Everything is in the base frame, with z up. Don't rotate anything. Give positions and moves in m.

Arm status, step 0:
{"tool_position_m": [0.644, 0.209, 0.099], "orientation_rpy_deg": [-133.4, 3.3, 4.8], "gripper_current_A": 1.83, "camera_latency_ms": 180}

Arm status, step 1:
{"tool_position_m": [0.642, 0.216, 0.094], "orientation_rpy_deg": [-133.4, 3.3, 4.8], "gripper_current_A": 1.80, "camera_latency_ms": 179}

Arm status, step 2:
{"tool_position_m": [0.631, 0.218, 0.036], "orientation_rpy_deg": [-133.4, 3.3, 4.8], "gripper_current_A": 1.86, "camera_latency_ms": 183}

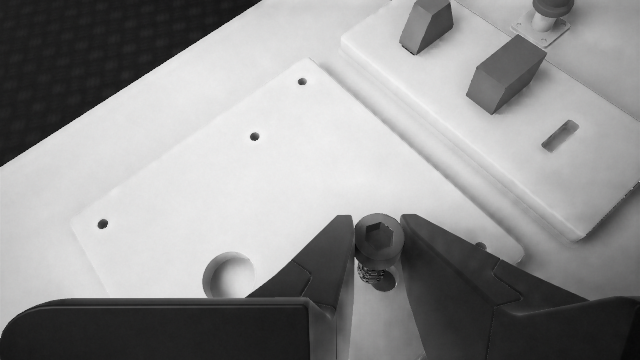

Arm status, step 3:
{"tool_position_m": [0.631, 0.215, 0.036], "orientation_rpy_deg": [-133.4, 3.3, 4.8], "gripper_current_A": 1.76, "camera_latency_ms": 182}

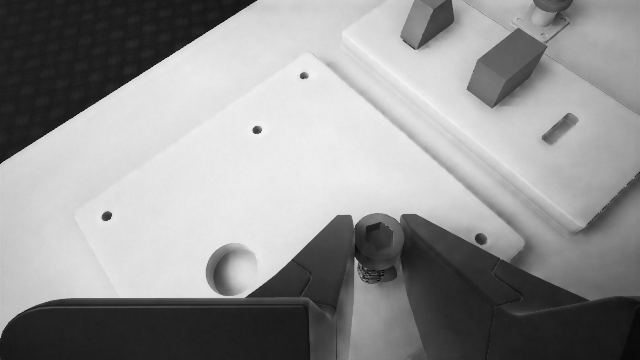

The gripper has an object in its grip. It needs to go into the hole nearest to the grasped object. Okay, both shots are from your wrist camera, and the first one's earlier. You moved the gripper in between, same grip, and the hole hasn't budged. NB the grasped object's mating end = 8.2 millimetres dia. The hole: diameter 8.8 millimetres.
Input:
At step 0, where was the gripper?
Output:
[0.644, 0.209, 0.099]

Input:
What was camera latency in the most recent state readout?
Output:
182 ms

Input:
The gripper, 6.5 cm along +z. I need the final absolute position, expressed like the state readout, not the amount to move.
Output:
[0.631, 0.215, 0.101]
